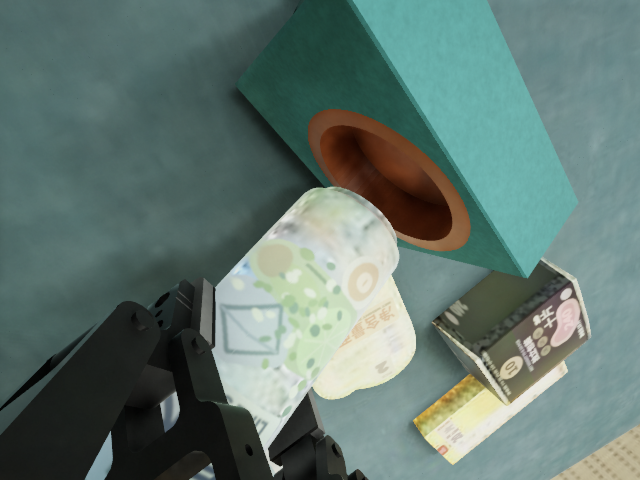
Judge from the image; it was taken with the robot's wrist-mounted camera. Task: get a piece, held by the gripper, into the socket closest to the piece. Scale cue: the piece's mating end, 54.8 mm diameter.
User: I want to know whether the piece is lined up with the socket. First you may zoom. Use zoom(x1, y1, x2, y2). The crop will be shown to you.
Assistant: zoom(150, 0, 520, 370)
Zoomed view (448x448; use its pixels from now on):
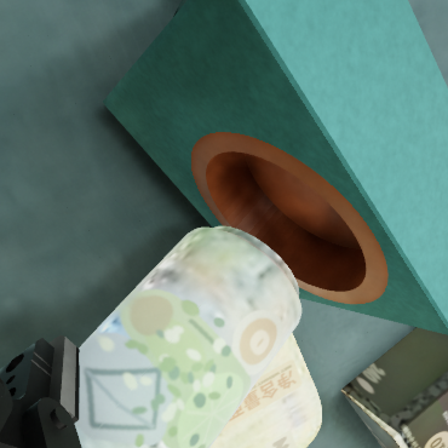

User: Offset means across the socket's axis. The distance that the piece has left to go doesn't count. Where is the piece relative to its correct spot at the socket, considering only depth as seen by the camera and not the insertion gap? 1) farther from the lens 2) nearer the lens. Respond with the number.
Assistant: 1

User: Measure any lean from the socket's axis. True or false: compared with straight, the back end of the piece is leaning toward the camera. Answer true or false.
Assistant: true

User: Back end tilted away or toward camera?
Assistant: toward
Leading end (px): (251, 267)
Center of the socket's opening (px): (279, 228)
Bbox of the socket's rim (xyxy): [205, 151, 366, 291]
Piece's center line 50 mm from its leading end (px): (170, 366)
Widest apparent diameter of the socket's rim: 195 px
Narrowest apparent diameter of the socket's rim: 84 px
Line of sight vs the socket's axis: 66°
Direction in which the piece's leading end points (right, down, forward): [0.61, -0.71, 0.35]
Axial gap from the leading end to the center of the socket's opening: 5.4 mm
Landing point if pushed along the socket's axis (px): (259, 257)
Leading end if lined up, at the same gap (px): (269, 240)
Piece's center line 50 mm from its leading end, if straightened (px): (168, 367)
